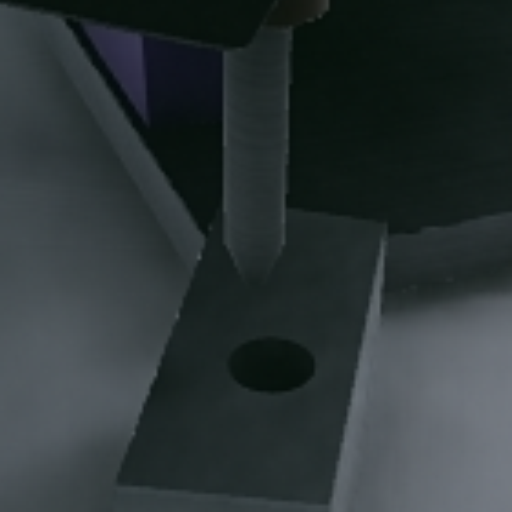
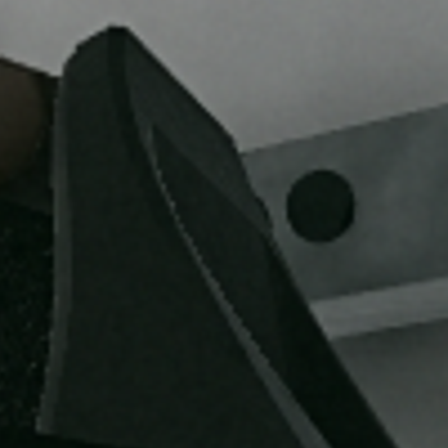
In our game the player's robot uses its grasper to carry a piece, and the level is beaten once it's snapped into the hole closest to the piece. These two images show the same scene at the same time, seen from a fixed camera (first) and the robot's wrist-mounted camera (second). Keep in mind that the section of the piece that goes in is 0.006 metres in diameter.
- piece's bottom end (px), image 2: (265, 225)
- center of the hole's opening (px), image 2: (320, 206)
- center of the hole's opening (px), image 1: (272, 364)
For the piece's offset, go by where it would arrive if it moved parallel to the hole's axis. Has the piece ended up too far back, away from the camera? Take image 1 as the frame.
Yes
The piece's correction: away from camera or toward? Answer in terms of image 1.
Toward the camera.
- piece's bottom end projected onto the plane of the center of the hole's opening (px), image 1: (254, 336)
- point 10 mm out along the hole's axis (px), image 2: (288, 194)
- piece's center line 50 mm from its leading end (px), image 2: (48, 144)
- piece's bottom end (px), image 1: (254, 283)
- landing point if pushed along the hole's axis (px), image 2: (291, 234)
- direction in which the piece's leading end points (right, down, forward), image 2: [0.48, 0.25, 0.84]
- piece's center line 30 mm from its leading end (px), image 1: (257, 40)
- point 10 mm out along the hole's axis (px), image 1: (272, 296)
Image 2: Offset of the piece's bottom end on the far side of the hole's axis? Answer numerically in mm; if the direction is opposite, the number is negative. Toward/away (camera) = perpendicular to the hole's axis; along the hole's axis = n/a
2.6
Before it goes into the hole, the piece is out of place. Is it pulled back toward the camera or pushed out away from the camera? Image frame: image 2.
Pushed out
